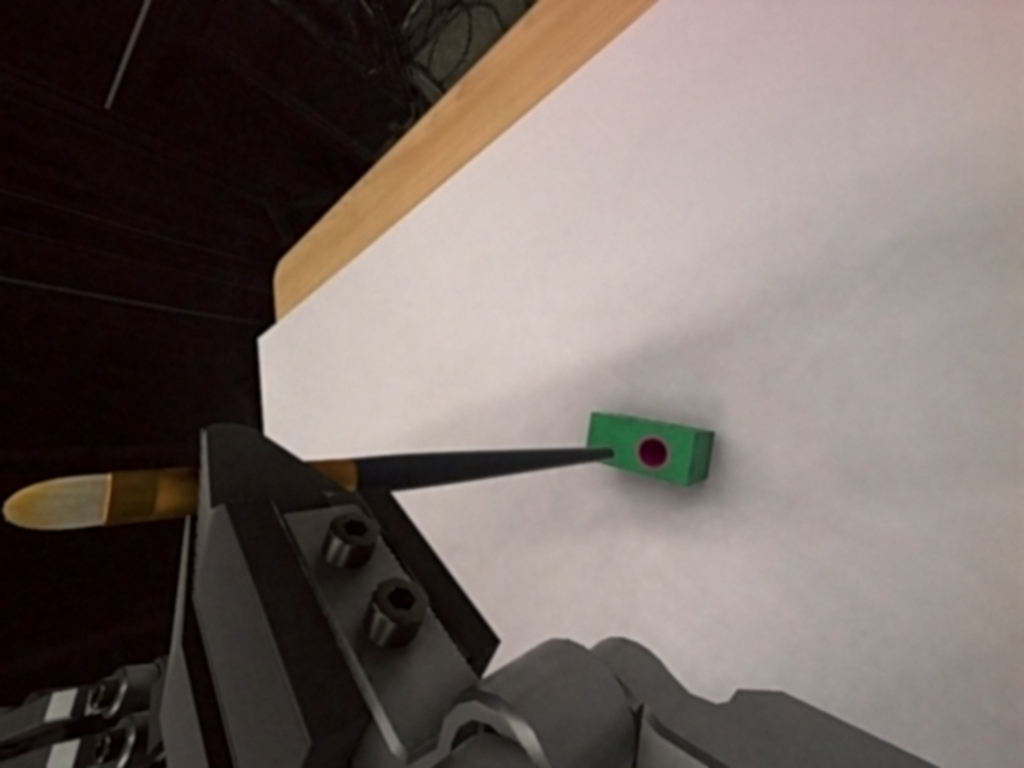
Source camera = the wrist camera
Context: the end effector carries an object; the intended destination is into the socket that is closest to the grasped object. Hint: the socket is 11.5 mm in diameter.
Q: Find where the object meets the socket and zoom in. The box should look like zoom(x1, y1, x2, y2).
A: zoom(560, 360, 710, 510)
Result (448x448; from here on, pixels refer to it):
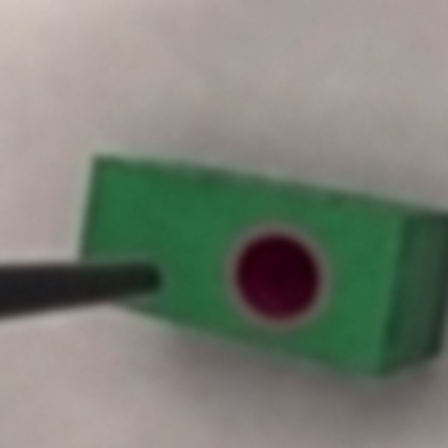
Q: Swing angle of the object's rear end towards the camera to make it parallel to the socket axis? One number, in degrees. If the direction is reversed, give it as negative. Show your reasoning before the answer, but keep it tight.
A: If it were straight, the object would be seen about 25° from end-on
It's seen about 28° from end-on
Its rear end leans 28 - 25 = 3° away from the camera, so its leading end points towards the camera
So: 3
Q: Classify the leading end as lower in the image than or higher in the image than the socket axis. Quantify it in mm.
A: 1.7 mm higher
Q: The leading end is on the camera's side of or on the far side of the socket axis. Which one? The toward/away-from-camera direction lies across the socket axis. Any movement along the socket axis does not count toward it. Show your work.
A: Leading end at [147, 278], socket at [276, 276]
Gap along the axis ≈ 23.7 mm
Pushed straight in, it lands at [216, 271]
Its miss has a component of 57.9 px away from the camera
Scale that way ≈ 6.83 px/mm
Offset = 57.9 / 6.83 = 8.5 mm
So: Far side
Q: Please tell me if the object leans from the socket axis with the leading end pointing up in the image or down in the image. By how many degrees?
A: 0°
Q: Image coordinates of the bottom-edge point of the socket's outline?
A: [283, 318]
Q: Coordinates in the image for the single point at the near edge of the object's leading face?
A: [166, 276]
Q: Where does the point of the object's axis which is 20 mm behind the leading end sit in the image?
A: [66, 285]
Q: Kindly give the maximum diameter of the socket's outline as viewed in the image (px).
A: 86
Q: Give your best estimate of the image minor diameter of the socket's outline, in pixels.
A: 79
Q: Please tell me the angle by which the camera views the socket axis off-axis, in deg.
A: 19
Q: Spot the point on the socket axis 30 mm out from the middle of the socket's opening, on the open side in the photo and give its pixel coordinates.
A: [191, 287]
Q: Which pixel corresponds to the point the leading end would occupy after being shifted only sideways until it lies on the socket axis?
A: [211, 284]
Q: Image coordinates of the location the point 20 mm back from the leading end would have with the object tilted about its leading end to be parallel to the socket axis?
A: [75, 286]
